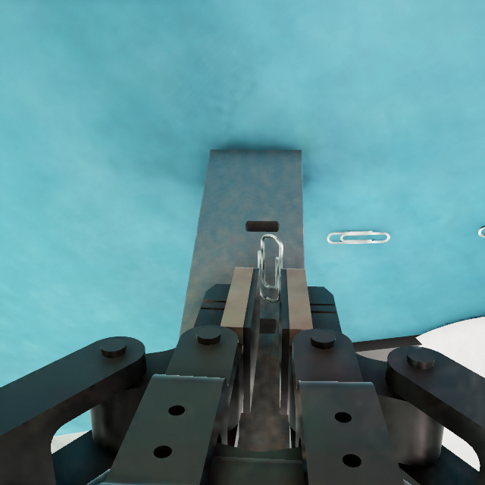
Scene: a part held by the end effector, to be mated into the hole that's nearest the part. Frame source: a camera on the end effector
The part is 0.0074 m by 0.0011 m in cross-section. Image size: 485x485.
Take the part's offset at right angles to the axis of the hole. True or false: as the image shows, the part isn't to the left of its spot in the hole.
True
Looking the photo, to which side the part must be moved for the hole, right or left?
Left
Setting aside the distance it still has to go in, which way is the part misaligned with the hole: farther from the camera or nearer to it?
Farther
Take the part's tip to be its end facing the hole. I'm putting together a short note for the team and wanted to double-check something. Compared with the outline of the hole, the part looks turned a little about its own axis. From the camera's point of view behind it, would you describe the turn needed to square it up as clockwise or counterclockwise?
Counterclockwise
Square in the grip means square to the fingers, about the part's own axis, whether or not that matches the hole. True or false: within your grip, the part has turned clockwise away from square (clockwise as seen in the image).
True
